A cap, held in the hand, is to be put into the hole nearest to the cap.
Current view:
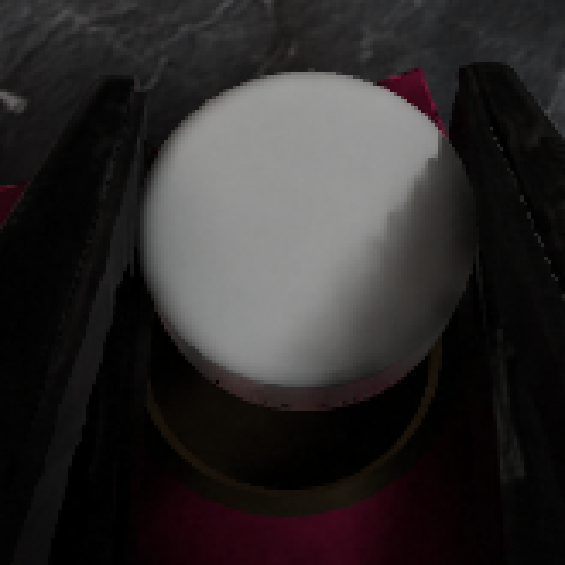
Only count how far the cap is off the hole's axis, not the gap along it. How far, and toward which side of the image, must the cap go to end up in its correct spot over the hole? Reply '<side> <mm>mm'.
left 1.9mm
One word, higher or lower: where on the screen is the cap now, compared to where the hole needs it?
higher
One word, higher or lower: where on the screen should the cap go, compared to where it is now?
lower
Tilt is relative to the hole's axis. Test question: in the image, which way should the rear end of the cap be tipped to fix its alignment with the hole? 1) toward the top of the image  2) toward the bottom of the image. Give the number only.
2
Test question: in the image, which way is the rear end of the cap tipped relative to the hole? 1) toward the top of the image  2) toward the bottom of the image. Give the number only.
1
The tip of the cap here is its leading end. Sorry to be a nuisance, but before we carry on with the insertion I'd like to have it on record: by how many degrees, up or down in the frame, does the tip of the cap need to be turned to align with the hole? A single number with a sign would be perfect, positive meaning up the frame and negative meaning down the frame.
+6°
